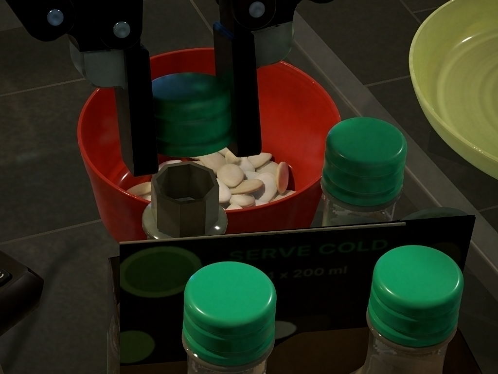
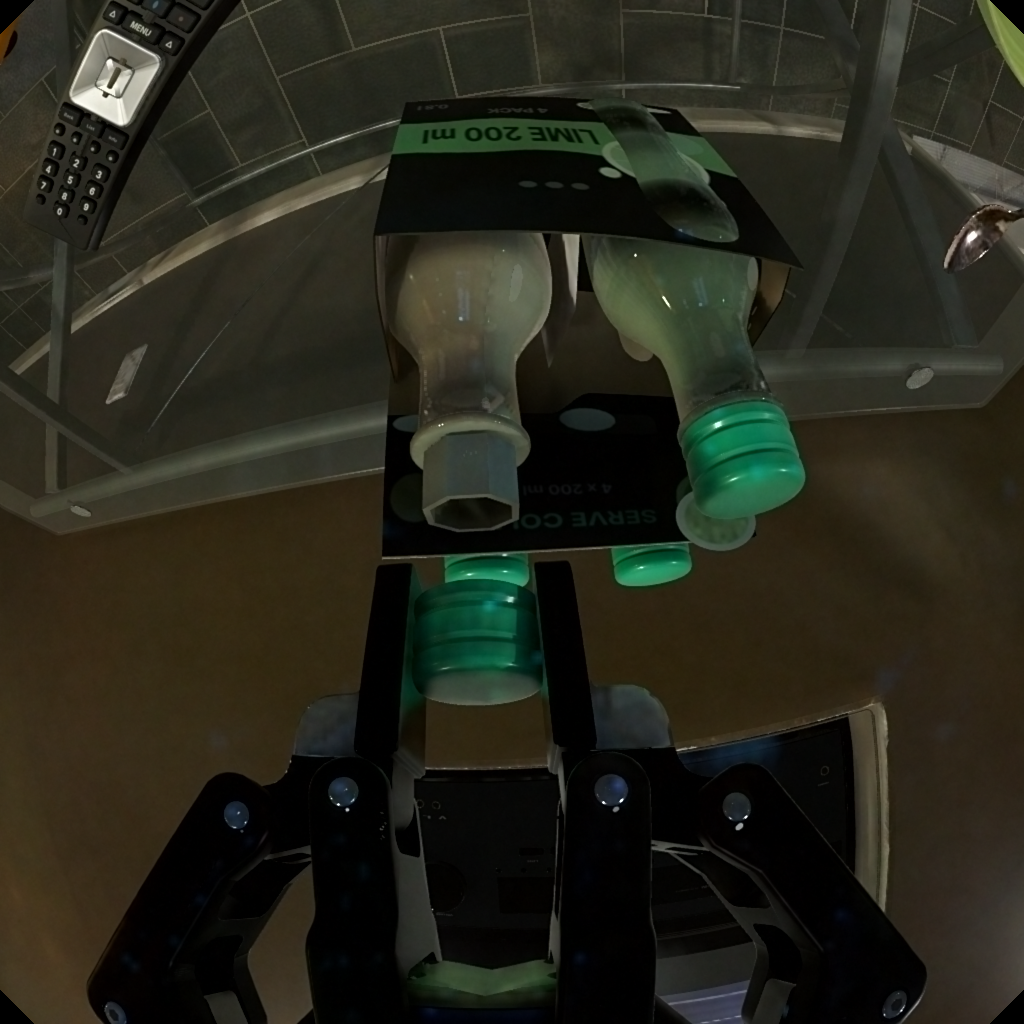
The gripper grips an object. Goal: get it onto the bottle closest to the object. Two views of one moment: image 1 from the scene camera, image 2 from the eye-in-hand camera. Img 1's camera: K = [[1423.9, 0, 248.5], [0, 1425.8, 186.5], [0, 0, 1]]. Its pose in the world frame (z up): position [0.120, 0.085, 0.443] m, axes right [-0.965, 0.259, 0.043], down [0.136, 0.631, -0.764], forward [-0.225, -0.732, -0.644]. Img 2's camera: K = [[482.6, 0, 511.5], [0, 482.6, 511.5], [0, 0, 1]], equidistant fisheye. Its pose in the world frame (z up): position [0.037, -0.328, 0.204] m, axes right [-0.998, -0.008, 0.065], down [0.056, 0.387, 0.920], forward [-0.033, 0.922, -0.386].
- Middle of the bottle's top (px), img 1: (185, 182)
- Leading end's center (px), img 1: (189, 140)
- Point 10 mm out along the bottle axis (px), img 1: (185, 156)
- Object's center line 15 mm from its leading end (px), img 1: (185, 92)
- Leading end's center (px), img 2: (477, 609)
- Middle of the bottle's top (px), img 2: (472, 514)
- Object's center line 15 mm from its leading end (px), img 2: (477, 679)
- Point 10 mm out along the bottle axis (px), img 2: (473, 561)
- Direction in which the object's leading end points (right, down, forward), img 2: [-0.04, -0.79, 0.62]
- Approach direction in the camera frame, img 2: [-0.06, -0.92, 0.39]
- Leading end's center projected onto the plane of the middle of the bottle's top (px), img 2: (473, 521)
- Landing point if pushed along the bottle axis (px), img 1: (188, 190)
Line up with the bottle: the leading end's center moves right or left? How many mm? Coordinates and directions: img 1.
Left, 1.0 mm
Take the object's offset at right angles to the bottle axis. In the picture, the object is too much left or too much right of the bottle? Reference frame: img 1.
Too much right
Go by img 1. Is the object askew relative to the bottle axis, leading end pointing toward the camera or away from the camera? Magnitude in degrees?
Toward, 15°
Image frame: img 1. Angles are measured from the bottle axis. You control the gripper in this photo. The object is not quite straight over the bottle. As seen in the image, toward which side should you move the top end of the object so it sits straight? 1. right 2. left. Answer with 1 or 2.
1
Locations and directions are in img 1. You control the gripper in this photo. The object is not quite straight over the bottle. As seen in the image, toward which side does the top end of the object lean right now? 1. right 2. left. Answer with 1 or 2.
2
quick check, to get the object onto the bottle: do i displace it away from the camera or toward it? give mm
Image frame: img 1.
away from the camera, 3.7 mm
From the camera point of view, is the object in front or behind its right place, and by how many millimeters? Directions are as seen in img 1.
In front, 3.7 mm
